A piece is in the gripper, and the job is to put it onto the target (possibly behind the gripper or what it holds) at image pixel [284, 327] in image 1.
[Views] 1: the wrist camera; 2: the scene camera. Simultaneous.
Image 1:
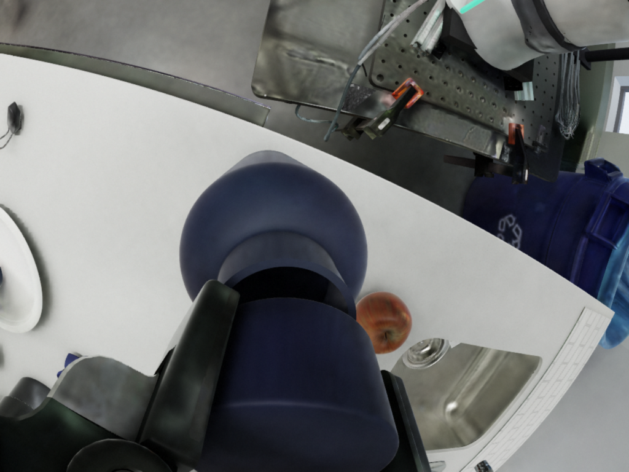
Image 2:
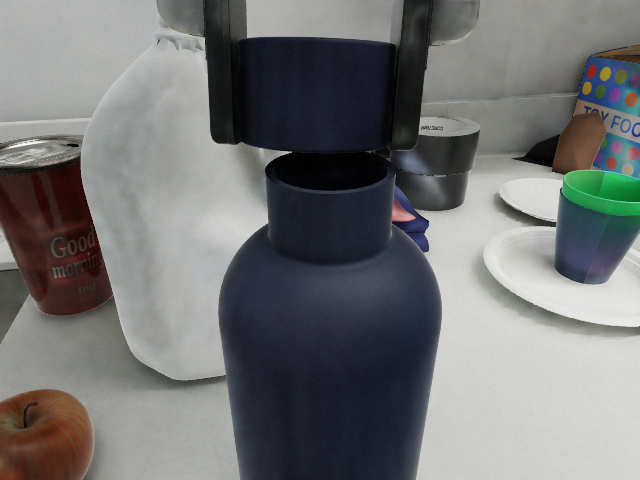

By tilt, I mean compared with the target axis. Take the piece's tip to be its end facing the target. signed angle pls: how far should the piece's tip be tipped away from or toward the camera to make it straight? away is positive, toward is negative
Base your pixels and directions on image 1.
+6°
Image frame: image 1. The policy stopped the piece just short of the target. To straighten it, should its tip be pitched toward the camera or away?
Its tip should be pitched away from the camera.
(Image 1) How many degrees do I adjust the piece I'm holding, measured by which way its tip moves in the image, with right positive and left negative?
-7°
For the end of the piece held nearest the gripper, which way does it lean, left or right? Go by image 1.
left
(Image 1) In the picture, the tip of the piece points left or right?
right
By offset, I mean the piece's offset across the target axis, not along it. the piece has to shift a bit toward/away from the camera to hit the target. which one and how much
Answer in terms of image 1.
toward, 8 mm
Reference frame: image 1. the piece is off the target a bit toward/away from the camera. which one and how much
away, 8 mm
